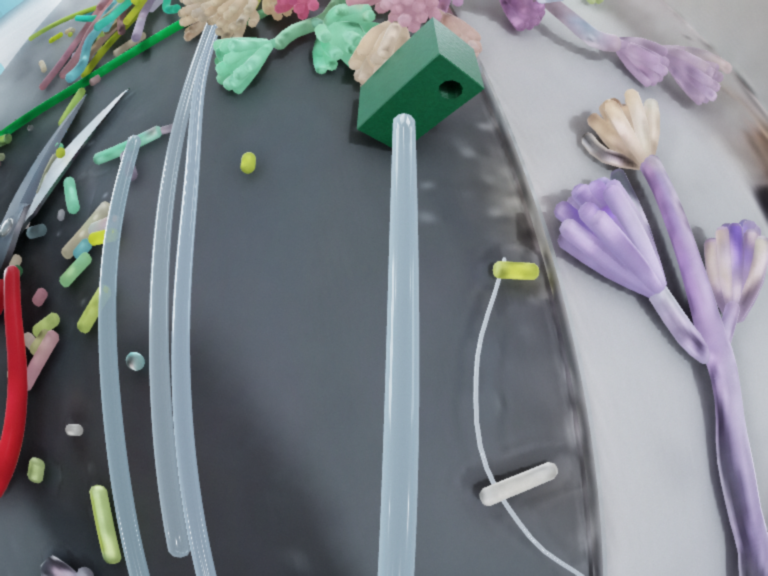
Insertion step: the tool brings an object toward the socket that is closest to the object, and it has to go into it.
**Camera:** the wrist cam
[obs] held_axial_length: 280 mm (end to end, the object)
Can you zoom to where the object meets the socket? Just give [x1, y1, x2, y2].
[280, 50, 500, 270]
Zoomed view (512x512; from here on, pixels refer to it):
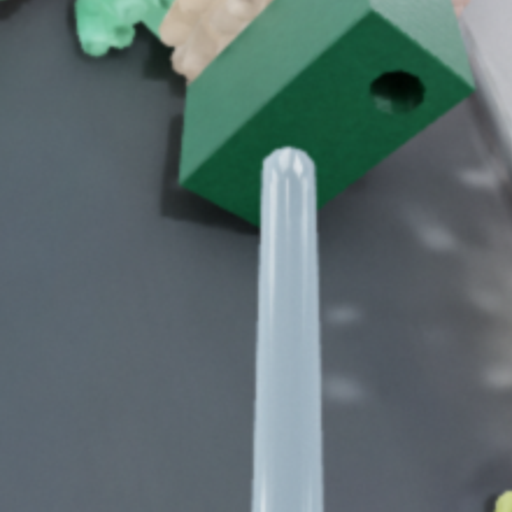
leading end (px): (288, 158)
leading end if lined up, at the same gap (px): (406, 152)
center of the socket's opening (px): (396, 92)
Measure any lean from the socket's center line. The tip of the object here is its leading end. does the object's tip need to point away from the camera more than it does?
no
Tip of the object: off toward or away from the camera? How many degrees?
Away, 4°
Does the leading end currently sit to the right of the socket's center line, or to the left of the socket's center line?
left
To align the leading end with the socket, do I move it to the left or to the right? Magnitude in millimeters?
15.5 mm right
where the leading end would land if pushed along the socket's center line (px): (286, 97)
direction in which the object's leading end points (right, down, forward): [0.03, -0.89, 0.45]
